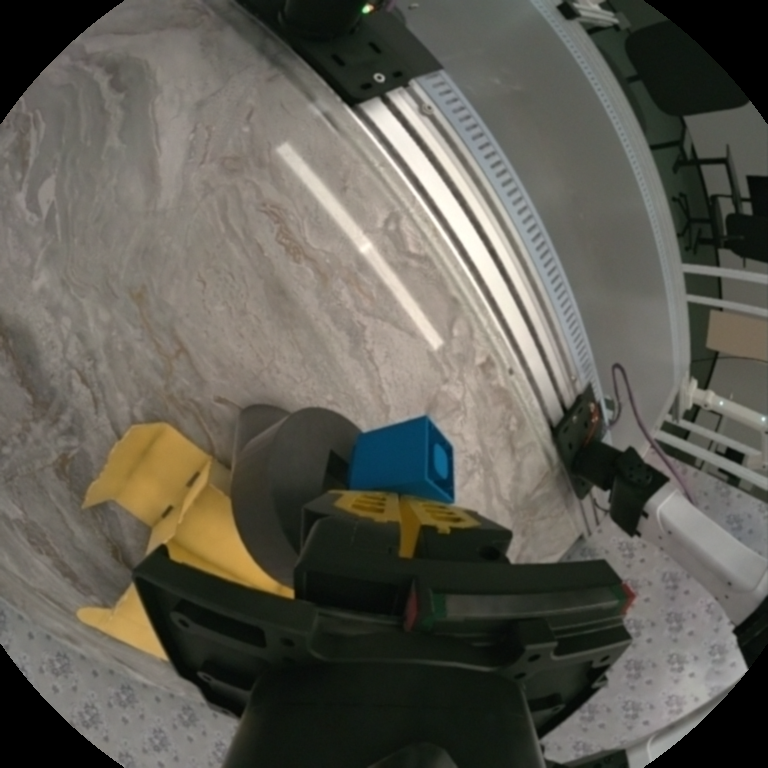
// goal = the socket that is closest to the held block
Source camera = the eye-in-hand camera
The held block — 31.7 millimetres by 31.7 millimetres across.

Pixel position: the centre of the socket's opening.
(348, 492)

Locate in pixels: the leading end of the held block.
(364, 476)

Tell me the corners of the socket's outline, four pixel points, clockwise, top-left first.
(330, 448), (372, 482), (366, 536), (317, 505)

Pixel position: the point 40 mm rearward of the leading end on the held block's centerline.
(435, 461)

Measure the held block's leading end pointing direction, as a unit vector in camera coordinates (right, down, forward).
[-0.84, 0.30, 0.45]

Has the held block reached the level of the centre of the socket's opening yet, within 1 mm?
no

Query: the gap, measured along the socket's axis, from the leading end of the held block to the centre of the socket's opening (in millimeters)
13.5 mm

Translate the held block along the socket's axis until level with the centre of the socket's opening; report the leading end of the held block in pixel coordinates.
(345, 484)

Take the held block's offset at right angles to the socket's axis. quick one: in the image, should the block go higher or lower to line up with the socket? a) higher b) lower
b

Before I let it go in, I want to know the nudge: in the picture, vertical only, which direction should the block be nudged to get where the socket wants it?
Down

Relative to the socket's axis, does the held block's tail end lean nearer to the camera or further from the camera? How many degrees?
nearer, 1°

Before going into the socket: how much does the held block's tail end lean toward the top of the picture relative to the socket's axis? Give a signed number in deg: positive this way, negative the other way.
-10

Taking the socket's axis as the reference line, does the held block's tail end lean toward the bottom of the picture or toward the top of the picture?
down

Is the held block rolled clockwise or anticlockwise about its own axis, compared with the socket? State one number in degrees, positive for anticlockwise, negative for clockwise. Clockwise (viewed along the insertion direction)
9

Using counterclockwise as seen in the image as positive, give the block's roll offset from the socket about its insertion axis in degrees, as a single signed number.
9

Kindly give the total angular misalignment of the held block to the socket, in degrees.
10°
